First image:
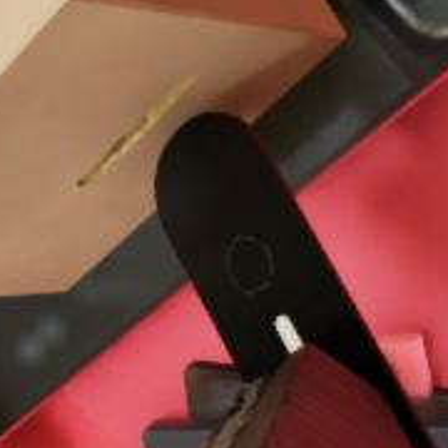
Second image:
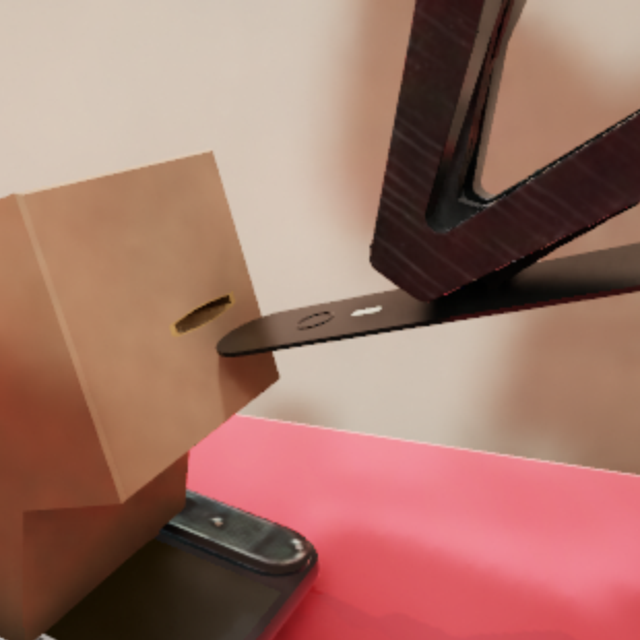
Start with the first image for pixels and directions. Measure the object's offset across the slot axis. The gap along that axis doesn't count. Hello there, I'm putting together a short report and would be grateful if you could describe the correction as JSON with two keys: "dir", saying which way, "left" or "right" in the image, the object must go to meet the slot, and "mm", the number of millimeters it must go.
{"dir": "left", "mm": 5}
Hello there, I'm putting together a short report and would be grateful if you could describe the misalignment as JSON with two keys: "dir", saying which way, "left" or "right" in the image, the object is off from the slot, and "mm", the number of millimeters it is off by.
{"dir": "right", "mm": 5}
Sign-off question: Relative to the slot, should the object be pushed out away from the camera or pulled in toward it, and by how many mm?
In toward the camera, 3 mm
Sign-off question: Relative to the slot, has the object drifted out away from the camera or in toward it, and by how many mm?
Out away from the camera, 3 mm
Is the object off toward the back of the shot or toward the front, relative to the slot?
Toward the back
